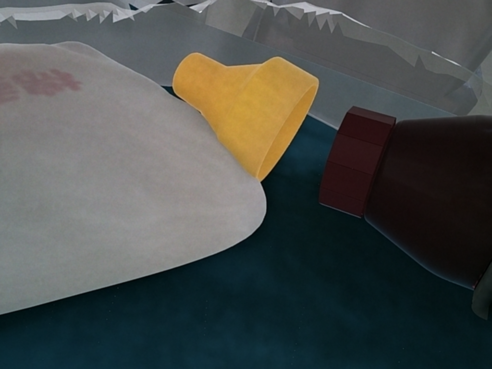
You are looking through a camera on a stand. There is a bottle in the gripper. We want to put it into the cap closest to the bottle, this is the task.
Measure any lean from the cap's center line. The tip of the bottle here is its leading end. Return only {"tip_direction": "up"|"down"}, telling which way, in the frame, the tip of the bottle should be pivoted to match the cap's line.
{"tip_direction": "up"}

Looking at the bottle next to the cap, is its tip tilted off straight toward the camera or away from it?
Its tip is tilted off away from the camera.

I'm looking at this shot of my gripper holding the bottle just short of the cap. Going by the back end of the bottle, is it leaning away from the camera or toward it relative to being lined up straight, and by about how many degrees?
Toward the camera, 7°

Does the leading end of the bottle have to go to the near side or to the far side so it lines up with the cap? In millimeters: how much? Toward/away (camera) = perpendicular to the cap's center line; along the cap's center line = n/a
Unclear from this view: somewhere between 11.0 mm to the near side and 0.0 mm. A closer look or another angle would help.

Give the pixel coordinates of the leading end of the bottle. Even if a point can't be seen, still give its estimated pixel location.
[337, 156]

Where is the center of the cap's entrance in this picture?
[287, 133]

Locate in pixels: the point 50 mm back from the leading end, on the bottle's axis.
[483, 202]

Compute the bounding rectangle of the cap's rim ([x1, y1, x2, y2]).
[257, 85, 316, 180]

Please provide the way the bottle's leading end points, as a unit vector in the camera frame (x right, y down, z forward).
[-0.90, -0.32, 0.31]

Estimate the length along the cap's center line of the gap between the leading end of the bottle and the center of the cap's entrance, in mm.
18.7 mm

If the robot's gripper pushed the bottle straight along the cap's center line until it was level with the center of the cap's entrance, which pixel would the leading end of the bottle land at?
[292, 129]
